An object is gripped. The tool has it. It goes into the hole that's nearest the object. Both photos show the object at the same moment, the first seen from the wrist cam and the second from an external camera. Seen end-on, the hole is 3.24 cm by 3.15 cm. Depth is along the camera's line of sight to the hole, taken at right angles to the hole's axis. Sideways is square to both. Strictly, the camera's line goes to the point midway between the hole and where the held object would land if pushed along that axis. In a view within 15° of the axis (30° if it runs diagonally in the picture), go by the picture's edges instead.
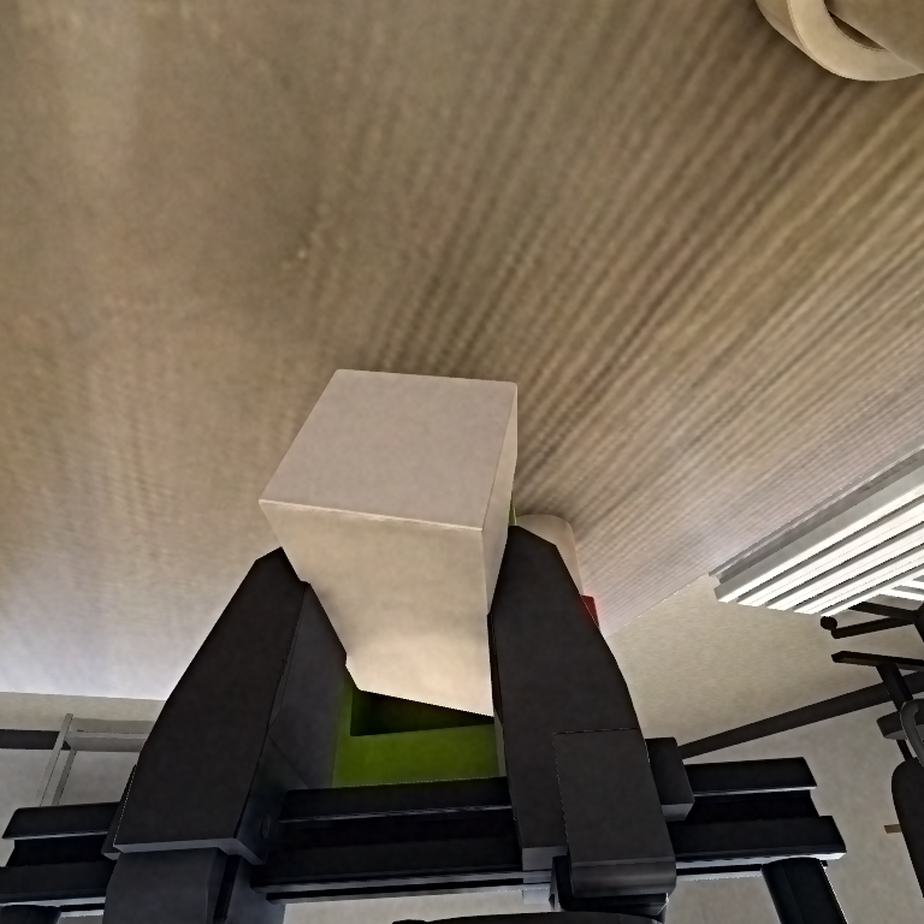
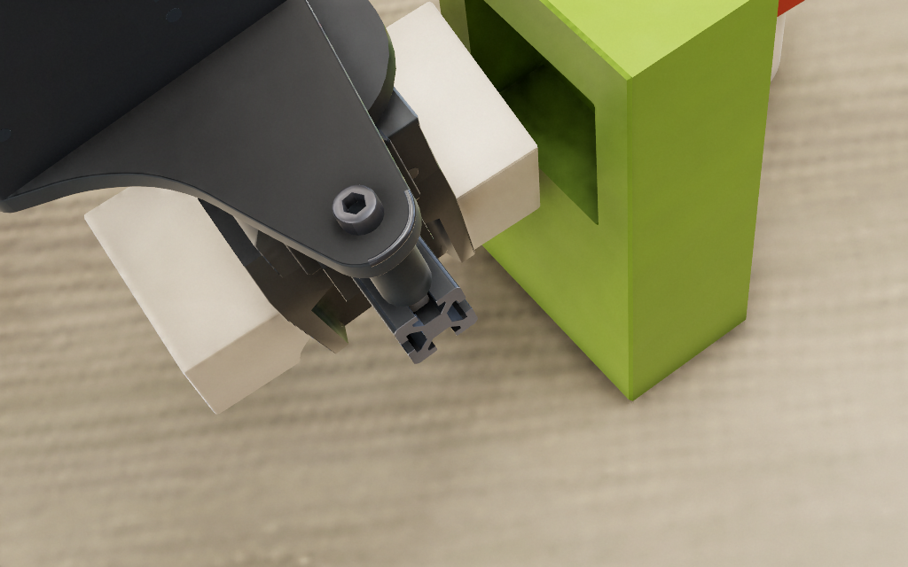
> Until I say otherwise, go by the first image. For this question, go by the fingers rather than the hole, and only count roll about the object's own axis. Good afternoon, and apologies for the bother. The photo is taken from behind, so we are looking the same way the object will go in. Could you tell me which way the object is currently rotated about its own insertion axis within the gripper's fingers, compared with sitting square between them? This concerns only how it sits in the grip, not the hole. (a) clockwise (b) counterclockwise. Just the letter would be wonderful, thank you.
a
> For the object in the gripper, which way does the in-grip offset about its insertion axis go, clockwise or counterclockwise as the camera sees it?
clockwise
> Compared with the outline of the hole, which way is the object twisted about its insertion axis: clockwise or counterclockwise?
It's twisted clockwise.
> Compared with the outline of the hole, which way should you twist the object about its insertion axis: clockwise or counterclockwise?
Twist it counterclockwise.
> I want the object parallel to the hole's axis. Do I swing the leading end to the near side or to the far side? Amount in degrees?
far side, 3°
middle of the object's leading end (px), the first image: (442, 640)
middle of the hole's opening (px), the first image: (423, 655)
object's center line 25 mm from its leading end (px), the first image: (429, 580)
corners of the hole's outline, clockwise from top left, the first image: (358, 597), (488, 582), (500, 723), (349, 737)
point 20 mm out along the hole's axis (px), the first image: (402, 622)
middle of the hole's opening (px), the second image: (531, 105)
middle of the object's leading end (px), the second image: (490, 105)
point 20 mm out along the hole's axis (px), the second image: (429, 171)
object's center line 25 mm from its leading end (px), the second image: (358, 188)
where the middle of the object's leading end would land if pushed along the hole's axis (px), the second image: (511, 91)
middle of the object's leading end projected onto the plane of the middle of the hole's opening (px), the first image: (445, 646)
